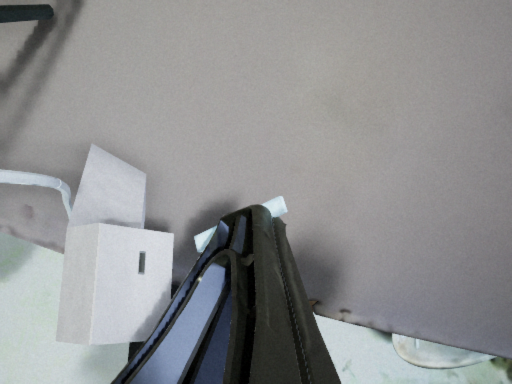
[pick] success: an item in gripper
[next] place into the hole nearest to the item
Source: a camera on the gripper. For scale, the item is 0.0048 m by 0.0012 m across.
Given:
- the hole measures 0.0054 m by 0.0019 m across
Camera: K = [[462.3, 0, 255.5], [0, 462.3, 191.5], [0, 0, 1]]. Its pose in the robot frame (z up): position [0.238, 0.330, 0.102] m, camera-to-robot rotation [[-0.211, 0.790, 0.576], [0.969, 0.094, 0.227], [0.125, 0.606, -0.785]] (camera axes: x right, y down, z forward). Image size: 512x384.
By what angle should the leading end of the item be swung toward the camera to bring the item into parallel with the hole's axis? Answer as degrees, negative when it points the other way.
-1
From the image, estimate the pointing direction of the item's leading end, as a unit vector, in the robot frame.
[0.78, -0.55, -0.30]
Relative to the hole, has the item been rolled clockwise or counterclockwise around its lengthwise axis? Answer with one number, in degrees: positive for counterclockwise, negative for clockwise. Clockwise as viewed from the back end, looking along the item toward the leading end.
4
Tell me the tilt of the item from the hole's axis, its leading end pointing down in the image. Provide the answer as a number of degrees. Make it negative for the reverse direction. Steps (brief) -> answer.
Leading end at (196,244)
30 mm back along its center line: (279,205)
If it were straight, that would be at (284,236)
The difference has a component of 31.5 px up in the image
At about 4.14 px/mm, that's 31.5 / 4.14 = 7.6 mm
Its back end leans asin(7.6 / 30) = 15° that way, so its leading end points down in the image
So: 15
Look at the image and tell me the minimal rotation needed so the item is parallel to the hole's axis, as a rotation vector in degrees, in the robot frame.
[6, 12, -7]
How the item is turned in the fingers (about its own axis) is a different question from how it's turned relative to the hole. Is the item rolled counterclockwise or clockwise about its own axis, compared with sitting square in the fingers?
Counterclockwise
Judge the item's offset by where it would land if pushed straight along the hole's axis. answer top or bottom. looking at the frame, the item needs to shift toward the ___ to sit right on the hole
bottom
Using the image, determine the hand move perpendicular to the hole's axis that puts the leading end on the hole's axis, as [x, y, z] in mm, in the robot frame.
[-0.2, -6.0, 6.9]
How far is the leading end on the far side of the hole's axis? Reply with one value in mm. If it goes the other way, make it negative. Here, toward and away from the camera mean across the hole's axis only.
8.3
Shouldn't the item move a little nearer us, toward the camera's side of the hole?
Yes
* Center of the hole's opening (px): (142,262)
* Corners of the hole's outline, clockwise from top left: (139,252), (145,253), (144,272), (138,272)
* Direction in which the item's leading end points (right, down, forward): [-0.74, 0.38, 0.56]
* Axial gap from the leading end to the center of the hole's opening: 14.0 mm
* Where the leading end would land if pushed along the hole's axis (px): (164,247)
